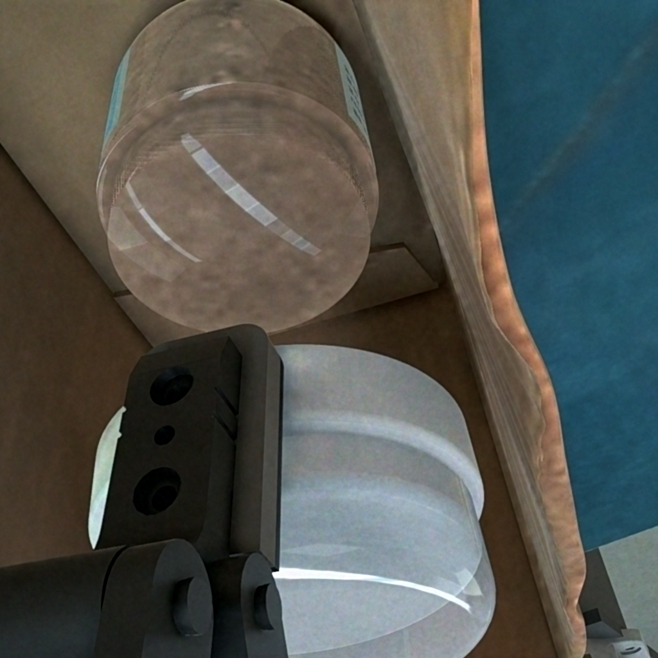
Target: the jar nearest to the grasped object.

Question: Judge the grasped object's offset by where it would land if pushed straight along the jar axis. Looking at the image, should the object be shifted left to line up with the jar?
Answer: Yes
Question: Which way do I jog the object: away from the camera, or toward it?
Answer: toward
